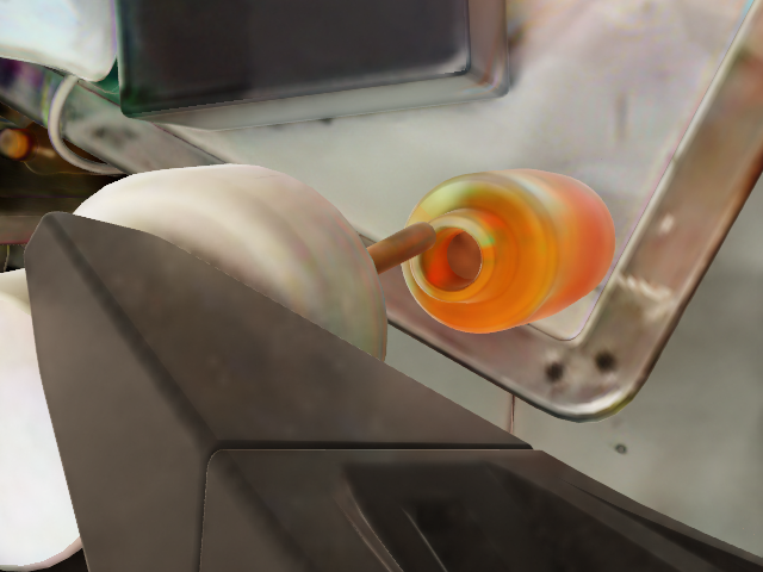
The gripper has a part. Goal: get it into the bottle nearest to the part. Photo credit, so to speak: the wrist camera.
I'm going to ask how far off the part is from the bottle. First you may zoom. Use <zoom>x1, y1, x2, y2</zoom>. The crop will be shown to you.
<zoom>320, 160, 510, 350</zoom>
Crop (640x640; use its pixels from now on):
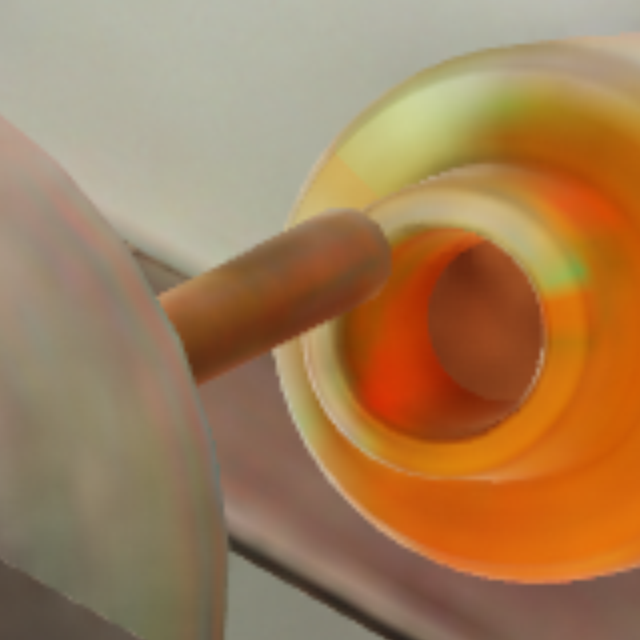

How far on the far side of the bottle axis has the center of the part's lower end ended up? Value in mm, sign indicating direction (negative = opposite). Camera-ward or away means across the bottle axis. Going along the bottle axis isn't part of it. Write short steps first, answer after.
Leading end at (346, 256), bottle at (439, 332)
Gap along the axis ≈ 4.3 mm
Pushed straight in, it lands at (369, 254)
Its miss has a component of 58.0 px further from the camera
Scale that way ≈ 13.72 px/mm
Offset = 58.0 / 13.72 = 4.2 mm
Answer: 4.2

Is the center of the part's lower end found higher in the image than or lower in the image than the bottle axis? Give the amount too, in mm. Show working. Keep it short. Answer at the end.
Leading end at (346, 256), bottle at (439, 332)
Gap along the axis ≈ 4.3 mm
Pushed straight in, it lands at (369, 254)
Its miss has a component of 87.8 px toward the top of the picture
Scale that way ≈ 14.58 px/mm
Offset = 87.8 / 14.58 = 6.0 mm
Answer: Higher, 6.0 mm

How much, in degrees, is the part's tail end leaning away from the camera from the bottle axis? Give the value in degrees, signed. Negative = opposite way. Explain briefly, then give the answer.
If it were straight, the part would be seen about 21° from end-on
It's seen about 17° from end-on
Its tail end leans 21 - 17 = 4° nearer to the camera, so its leading end points further from the camera
Answer: -4

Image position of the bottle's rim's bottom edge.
(454, 439)

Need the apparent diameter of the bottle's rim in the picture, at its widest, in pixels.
210 px

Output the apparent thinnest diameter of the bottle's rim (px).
203 px

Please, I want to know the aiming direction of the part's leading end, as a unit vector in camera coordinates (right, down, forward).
[0.31, -0.17, 0.93]

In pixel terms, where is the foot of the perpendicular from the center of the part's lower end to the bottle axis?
(417, 336)
